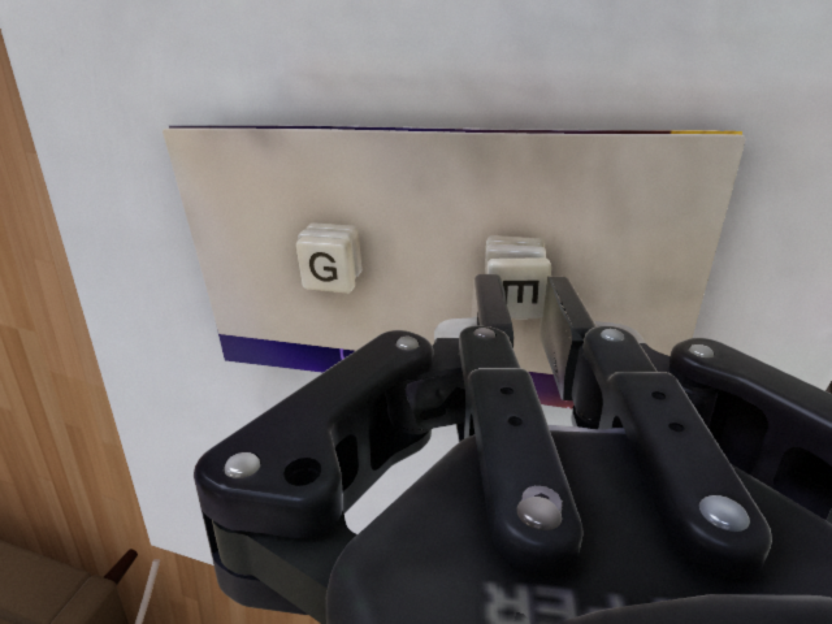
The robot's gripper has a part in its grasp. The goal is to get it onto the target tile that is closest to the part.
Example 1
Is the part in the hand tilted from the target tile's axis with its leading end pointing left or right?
Left
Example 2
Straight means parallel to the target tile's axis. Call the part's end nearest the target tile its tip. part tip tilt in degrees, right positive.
-12
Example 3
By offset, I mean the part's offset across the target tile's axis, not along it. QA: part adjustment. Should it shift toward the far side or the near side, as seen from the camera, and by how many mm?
Far side, 0.9 mm
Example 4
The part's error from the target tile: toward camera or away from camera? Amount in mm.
Toward camera, 0.9 mm.
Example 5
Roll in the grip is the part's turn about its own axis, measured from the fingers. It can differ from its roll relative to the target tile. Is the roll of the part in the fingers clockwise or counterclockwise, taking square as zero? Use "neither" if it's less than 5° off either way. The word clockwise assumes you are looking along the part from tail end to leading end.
neither
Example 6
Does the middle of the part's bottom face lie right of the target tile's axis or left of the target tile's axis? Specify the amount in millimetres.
Right, 1.7 mm
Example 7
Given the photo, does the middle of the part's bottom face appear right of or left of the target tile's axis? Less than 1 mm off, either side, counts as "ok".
Right
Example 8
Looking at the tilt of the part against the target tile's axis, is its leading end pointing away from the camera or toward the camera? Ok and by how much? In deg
Away, 7°
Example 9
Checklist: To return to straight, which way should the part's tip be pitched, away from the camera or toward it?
The tip should be pitched 7° toward the camera.
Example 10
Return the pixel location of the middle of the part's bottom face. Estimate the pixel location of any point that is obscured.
(516, 286)
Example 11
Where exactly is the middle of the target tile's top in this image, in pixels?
(513, 277)
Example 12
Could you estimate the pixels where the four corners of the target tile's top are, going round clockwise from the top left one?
(485, 248), (545, 252), (541, 305), (484, 300)
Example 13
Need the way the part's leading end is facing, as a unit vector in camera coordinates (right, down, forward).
[0.04, -0.44, 0.90]
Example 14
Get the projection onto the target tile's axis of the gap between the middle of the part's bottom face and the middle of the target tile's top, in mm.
7.2 mm
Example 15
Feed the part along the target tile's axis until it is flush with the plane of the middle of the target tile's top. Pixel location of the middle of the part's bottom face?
(519, 276)
